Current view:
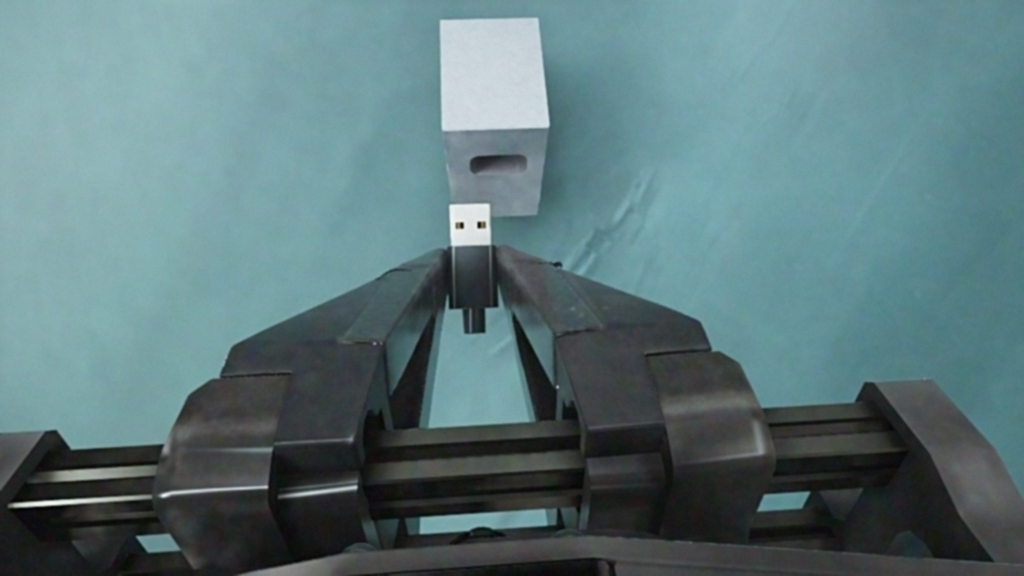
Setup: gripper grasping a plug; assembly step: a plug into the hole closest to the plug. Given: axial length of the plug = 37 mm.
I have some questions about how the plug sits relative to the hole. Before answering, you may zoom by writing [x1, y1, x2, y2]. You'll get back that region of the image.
[310, 70, 590, 350]
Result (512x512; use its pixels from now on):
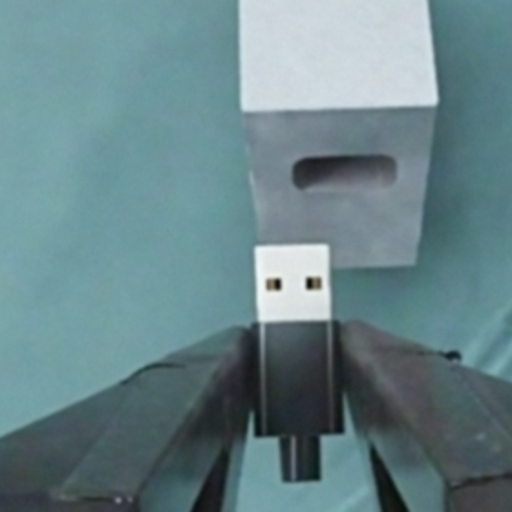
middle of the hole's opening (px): (344, 174)
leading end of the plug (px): (292, 248)
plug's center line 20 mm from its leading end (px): (297, 374)
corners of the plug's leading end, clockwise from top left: (253, 246), (330, 244), (329, 250), (255, 252)
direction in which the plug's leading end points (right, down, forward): [-0.04, -1.00, 0.07]
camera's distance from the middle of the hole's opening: 17.6 cm
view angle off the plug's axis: 78°
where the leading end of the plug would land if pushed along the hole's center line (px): (289, 176)
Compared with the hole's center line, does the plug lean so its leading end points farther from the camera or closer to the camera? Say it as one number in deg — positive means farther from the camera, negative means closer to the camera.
-19
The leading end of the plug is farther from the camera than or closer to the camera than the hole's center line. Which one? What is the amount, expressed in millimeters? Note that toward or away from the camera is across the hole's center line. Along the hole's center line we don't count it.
0 mm
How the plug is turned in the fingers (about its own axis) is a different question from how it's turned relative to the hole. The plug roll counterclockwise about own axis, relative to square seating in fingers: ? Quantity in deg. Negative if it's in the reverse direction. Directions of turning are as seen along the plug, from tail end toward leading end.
-1
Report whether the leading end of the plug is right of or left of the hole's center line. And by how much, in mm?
9 mm left
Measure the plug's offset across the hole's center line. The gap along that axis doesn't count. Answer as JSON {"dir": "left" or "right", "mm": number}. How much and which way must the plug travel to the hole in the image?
{"dir": "right", "mm": 9}
